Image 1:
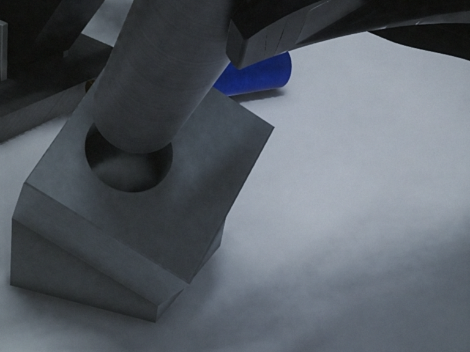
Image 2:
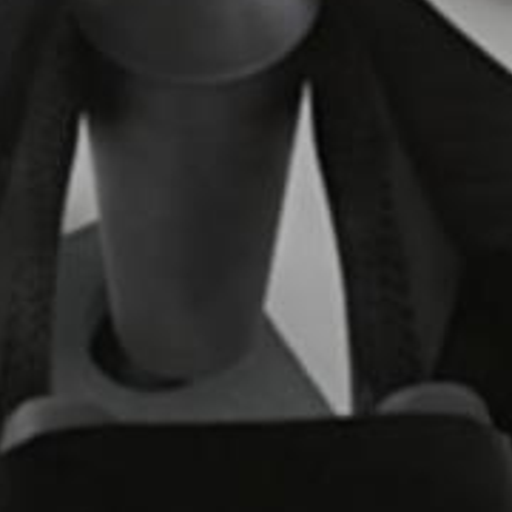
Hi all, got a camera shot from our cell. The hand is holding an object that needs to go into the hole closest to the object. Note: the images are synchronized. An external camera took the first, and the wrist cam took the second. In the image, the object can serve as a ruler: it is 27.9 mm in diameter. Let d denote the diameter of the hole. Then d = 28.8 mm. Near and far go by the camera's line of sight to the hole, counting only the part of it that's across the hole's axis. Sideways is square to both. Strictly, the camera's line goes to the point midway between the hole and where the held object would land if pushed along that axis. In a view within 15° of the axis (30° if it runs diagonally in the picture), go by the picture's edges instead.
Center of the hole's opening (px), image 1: [129, 149]
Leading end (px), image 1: [135, 112]
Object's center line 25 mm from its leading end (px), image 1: [155, 78]
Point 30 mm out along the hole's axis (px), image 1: [152, 113]
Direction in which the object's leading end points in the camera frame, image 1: [-0.33, 0.31, 0.89]
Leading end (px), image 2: [187, 314]
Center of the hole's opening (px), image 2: [153, 326]
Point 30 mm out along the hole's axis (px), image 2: [150, 268]
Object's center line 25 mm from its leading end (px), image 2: [188, 260]
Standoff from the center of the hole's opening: 13.9 mm
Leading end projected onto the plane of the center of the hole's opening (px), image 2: [186, 338]
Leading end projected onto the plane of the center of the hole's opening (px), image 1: [126, 129]
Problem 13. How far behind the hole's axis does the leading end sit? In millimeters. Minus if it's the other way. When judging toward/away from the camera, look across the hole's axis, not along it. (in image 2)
-2.7
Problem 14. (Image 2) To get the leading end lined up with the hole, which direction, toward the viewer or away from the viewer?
Away
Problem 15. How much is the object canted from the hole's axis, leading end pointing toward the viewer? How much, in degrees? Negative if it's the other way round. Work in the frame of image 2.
1
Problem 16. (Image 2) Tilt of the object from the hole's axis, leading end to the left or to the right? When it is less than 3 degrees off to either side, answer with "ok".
ok
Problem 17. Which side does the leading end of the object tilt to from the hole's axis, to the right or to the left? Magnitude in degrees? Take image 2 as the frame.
0 degrees
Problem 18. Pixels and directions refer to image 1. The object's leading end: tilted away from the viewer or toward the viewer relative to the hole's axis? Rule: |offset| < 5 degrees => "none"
none
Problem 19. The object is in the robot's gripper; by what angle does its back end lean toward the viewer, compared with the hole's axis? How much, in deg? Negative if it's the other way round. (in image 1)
1
